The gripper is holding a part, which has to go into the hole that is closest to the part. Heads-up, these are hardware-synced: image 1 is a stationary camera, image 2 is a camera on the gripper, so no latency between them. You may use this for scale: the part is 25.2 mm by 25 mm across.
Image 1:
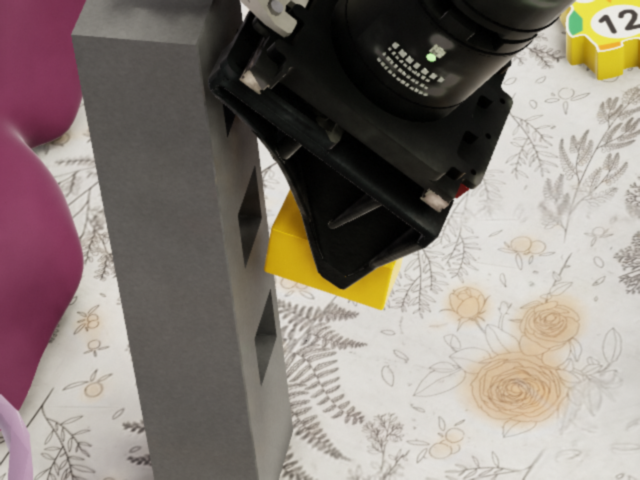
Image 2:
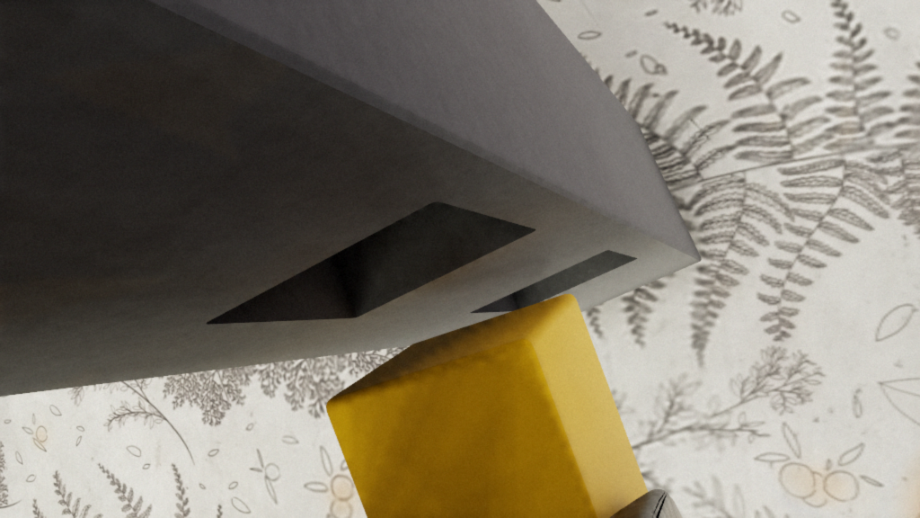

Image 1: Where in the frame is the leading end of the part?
(276, 228)
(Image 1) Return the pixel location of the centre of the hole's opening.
(250, 216)
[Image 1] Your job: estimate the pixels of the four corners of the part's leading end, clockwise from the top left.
(290, 185), (282, 229), (262, 271), (270, 228)
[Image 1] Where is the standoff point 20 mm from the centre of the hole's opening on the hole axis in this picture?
(299, 221)
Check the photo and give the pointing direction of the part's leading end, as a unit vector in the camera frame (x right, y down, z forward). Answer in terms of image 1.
[-0.94, -0.31, 0.12]
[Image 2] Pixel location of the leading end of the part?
(458, 341)
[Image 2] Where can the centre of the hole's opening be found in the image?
(386, 272)
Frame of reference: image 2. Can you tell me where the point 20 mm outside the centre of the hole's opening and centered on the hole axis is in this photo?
(448, 440)
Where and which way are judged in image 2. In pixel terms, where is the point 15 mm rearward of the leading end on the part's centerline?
(502, 457)
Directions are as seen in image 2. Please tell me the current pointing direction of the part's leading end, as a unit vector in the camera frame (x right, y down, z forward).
[-0.35, -0.94, -0.02]
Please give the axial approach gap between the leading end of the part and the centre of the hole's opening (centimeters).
0.97
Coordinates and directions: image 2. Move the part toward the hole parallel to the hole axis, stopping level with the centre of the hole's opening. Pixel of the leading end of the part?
(430, 267)
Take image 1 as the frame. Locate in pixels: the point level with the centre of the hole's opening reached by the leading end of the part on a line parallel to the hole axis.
(253, 226)
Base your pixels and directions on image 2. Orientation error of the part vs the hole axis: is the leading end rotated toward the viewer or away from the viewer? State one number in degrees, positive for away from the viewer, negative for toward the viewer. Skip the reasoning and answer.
-13
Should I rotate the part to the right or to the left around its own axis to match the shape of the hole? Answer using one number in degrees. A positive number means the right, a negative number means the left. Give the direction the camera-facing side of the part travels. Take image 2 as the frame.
-1
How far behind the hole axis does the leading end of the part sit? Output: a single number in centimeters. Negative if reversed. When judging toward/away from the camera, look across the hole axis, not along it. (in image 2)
0.57
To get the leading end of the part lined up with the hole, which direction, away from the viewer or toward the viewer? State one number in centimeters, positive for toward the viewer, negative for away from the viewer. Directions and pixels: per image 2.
0.57
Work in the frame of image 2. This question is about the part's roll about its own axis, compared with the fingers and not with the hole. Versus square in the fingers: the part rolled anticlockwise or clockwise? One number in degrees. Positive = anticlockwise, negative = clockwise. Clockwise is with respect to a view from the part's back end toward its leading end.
-1
